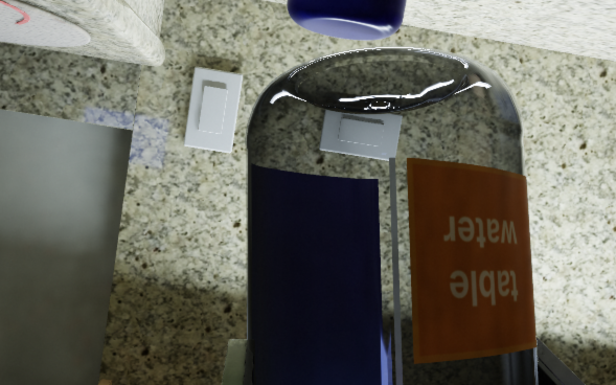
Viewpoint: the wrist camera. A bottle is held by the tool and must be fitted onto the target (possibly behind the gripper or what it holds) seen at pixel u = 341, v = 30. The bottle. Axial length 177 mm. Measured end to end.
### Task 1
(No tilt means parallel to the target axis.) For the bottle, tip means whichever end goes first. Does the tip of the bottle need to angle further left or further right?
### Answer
Further right

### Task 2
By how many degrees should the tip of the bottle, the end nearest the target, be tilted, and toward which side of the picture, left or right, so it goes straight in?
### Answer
10° to the right

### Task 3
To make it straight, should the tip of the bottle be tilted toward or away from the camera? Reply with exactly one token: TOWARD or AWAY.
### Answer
TOWARD

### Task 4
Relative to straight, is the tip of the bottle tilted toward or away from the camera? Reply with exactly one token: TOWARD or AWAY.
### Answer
AWAY

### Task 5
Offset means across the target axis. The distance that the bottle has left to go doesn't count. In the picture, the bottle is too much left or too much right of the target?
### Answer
Too much right

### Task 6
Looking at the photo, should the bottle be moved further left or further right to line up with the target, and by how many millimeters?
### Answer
Further left, 11.8 mm
